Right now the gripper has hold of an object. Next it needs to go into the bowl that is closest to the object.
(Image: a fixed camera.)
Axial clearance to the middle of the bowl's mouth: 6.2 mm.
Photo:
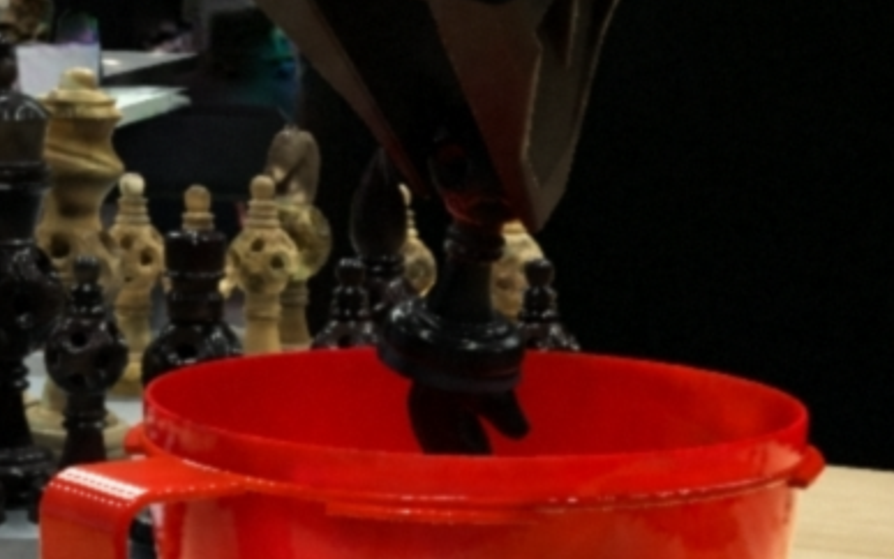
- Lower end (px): (449, 366)
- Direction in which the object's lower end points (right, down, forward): [-0.20, 0.92, 0.33]
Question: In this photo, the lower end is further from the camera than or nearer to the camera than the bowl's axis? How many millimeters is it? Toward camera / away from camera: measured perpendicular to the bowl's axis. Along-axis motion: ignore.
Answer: Unclear from this view: somewhere between 4.0 mm nearer and 8.0 mm further. I'd look again from closer, or from another side.
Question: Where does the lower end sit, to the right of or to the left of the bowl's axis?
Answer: Left
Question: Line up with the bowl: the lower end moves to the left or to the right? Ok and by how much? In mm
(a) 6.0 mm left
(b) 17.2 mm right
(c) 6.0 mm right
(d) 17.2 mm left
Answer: c
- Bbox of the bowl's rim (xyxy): [151, 348, 800, 458]
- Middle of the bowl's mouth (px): (476, 398)
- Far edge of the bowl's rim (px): (477, 348)
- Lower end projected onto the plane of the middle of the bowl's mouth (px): (448, 395)
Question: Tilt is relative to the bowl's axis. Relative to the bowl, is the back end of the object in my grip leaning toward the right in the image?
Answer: Yes
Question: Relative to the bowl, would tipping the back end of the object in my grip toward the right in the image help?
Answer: No
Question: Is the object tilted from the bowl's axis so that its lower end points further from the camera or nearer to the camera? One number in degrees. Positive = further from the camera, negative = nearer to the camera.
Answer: 11
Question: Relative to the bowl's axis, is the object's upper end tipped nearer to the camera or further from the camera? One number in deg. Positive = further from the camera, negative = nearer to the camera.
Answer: -11
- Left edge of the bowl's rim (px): (152, 388)
